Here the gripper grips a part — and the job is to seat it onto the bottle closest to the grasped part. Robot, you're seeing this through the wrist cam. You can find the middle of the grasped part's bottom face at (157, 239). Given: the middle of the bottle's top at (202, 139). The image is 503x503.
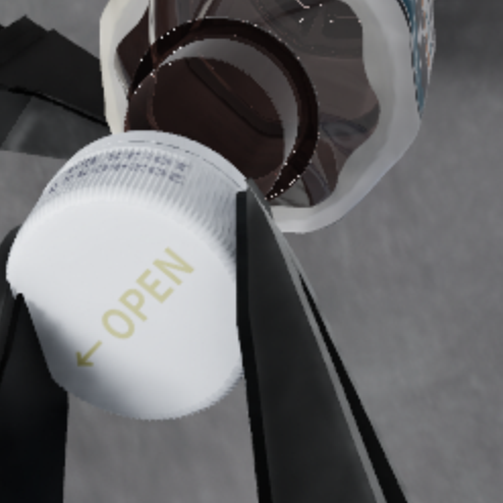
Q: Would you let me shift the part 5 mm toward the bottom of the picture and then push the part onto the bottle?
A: Not yet. That move goes the wrong way. Swing the part's rear end 9° toward the top of the picture, pivoting on its leading end. Move the part 5 mm toward the top of the picture. Then guide it straight on.
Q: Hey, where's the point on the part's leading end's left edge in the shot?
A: (45, 227)
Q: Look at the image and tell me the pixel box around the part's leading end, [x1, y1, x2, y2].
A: [46, 129, 276, 344]
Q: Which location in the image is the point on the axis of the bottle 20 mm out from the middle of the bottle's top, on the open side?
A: (168, 184)
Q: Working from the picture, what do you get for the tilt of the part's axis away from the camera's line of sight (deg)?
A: 34°
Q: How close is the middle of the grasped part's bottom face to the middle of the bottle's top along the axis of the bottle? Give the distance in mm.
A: 25 mm
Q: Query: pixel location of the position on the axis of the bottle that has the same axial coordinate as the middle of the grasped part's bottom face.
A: (156, 199)
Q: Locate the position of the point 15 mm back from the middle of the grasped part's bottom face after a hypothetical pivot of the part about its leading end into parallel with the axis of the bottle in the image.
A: (123, 291)
